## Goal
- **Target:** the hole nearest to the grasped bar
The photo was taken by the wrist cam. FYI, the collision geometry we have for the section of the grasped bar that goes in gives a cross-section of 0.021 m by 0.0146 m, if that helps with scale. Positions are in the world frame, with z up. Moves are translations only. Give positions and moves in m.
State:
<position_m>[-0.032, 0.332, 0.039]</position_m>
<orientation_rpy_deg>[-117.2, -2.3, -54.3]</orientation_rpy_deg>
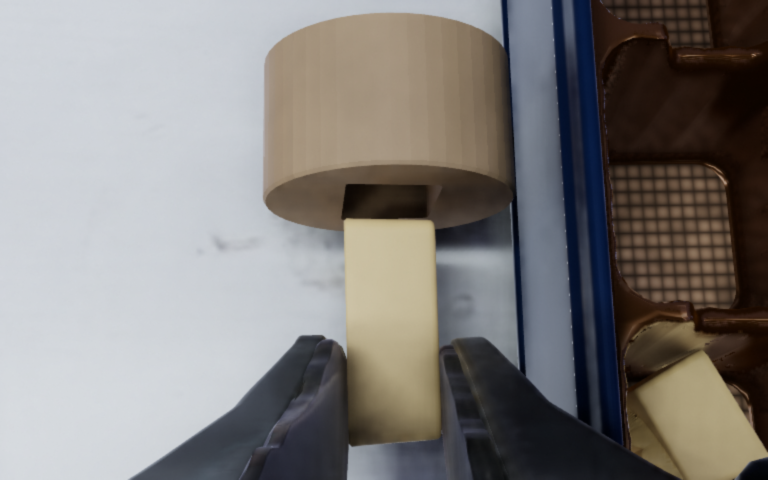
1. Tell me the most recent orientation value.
[-117.2, -2.3, -54.3]
